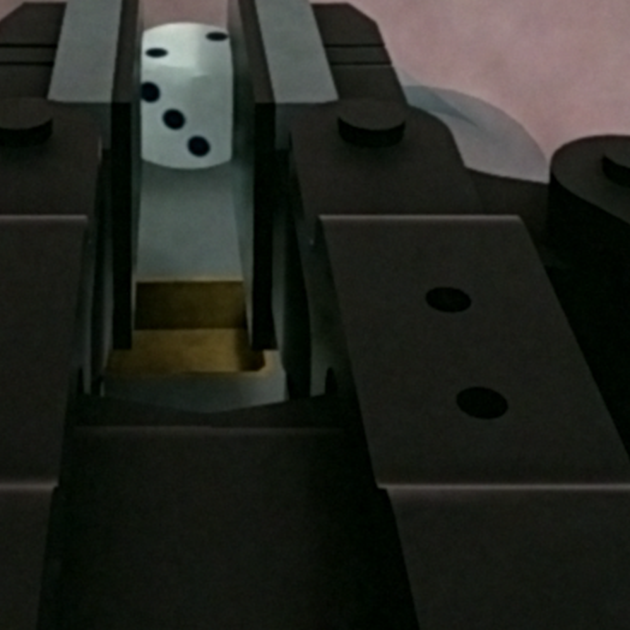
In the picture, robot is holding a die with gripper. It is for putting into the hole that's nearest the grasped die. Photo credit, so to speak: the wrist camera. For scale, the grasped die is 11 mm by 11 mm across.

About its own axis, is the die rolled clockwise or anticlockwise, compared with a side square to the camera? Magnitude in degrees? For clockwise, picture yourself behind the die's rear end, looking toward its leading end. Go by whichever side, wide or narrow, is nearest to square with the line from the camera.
13° clockwise
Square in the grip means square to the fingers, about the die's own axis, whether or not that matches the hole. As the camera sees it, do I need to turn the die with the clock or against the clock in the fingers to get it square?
against
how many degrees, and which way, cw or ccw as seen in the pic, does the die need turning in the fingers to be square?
14° ccw
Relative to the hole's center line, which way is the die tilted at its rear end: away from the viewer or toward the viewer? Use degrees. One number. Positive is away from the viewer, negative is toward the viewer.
0
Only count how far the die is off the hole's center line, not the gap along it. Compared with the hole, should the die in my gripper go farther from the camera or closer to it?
It should go farther from the camera.
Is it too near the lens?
Yes
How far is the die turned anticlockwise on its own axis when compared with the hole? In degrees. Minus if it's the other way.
-16
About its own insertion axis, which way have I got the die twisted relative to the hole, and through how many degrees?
Clockwise, through 16 degrees.
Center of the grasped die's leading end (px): (186, 143)
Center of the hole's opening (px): (185, 324)
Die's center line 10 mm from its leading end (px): (187, 53)
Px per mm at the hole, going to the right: 8.9
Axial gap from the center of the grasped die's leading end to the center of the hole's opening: 27.8 mm
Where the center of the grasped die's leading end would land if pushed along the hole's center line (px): (183, 376)
